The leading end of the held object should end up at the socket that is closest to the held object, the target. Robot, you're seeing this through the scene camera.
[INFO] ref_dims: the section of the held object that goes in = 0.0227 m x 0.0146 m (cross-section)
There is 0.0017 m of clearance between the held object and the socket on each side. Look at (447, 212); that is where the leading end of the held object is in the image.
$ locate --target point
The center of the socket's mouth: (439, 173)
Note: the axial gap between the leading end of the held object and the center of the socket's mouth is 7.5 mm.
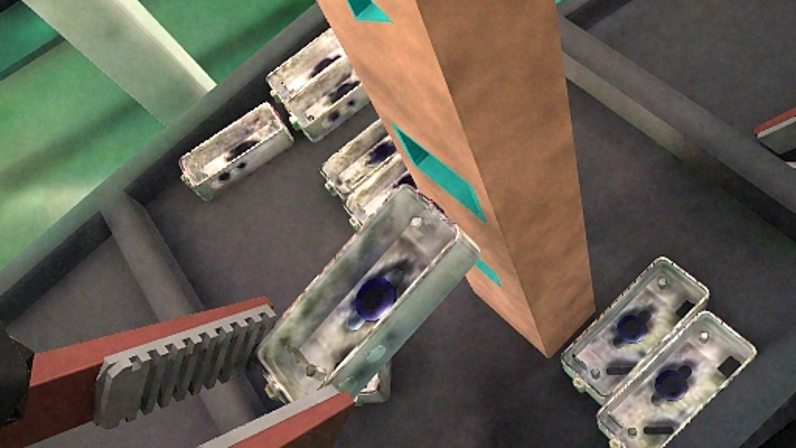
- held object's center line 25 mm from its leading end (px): (377, 290)
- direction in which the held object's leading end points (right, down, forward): [0.67, -0.75, -0.02]
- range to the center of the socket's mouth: 17.9 cm
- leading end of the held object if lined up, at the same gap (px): (418, 193)
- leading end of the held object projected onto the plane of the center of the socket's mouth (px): (469, 191)
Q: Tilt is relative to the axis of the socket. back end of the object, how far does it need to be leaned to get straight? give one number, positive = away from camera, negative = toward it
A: -8.1°
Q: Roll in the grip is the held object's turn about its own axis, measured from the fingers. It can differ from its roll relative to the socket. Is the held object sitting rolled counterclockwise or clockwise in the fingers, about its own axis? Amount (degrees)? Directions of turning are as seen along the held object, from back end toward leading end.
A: 9.4 deg counterclockwise
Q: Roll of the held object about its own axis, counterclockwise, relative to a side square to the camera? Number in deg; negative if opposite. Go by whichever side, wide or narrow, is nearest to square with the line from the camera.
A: 33.8
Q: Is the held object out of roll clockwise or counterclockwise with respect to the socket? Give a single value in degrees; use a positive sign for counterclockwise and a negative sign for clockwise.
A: 5.6
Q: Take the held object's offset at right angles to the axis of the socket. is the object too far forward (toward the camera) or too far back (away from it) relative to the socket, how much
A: too far forward, 10.4 mm
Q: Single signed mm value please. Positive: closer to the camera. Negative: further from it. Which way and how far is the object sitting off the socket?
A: 10.4
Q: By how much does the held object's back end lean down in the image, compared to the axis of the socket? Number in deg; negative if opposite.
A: 4.0
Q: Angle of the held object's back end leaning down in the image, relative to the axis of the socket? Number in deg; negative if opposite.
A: 4.0
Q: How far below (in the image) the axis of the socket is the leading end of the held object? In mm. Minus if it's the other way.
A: 8.3
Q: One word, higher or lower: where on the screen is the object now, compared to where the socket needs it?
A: lower
